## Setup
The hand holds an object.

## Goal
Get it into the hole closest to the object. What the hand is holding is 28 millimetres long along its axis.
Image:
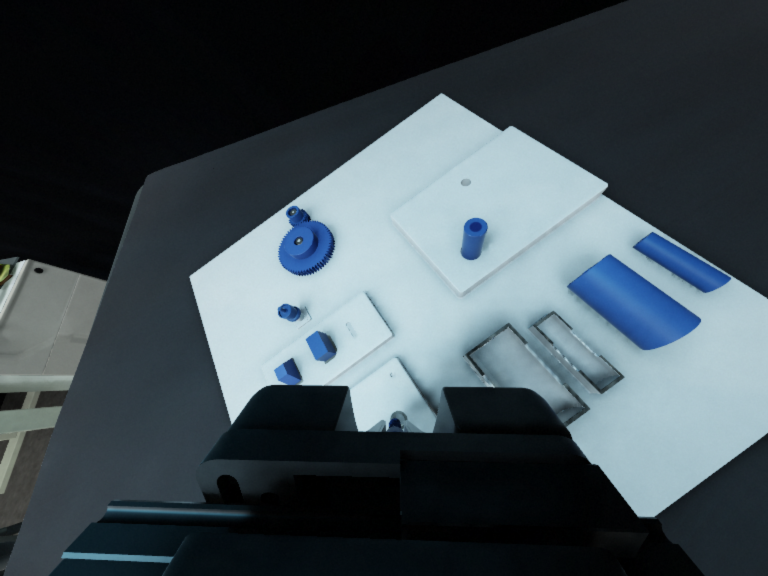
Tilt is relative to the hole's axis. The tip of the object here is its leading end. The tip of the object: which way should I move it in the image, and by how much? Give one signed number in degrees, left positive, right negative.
-10.8°

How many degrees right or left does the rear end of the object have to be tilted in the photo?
10.8° left.

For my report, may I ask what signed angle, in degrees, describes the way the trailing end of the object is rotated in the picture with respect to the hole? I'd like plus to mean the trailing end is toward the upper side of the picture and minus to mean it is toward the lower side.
-10.0°

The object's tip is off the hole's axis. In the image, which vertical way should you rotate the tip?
Down

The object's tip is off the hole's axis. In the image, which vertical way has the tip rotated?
Up
